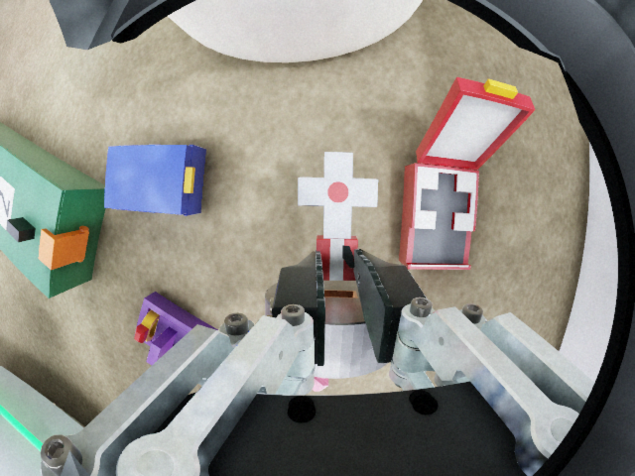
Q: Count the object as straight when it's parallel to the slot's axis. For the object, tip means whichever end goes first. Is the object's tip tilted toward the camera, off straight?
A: No.
